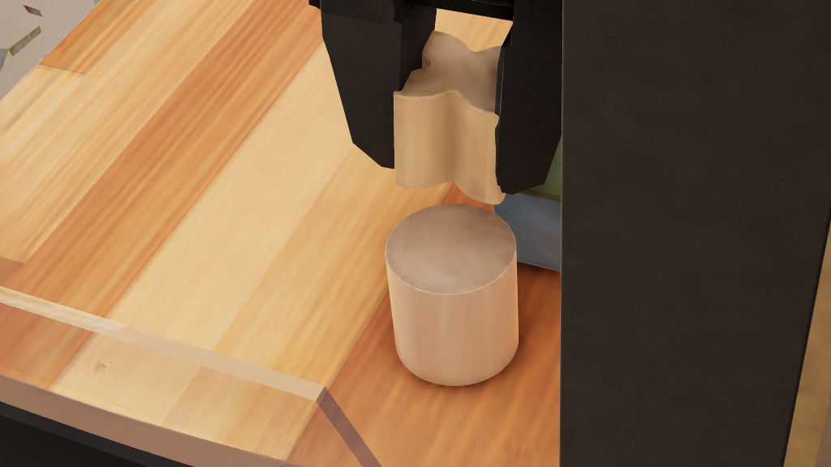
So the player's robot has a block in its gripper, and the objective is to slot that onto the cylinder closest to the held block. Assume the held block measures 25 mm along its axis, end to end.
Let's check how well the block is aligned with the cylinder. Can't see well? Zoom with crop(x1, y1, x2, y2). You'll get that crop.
crop(270, 70, 600, 400)
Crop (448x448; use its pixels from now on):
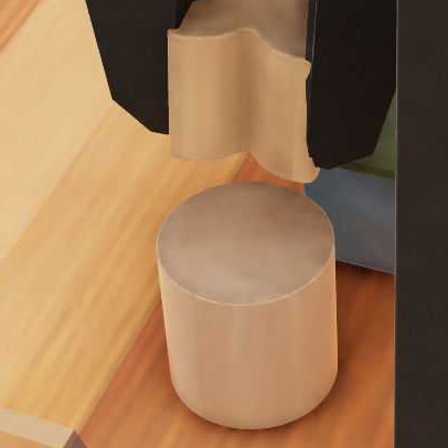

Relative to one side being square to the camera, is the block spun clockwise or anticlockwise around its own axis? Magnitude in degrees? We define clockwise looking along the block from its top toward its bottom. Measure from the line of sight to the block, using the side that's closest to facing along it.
15° clockwise

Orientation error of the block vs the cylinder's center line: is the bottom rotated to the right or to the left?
left

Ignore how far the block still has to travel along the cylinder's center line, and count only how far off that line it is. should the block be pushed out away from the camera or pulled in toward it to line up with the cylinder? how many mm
pulled in toward the camera, 16 mm

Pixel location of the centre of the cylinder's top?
(244, 239)

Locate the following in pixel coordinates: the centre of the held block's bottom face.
(260, 125)

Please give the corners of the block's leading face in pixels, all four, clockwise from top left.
(211, 67), (352, 94), (313, 188), (165, 158)

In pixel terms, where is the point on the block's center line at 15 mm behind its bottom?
(262, 53)

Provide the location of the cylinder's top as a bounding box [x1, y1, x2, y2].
[156, 180, 334, 304]

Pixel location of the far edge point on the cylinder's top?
(241, 179)

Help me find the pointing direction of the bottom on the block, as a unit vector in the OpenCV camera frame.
[0.00, 0.73, 0.68]

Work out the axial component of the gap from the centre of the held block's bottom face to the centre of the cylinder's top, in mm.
10

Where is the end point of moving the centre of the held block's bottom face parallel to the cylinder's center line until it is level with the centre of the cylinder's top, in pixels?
(263, 171)
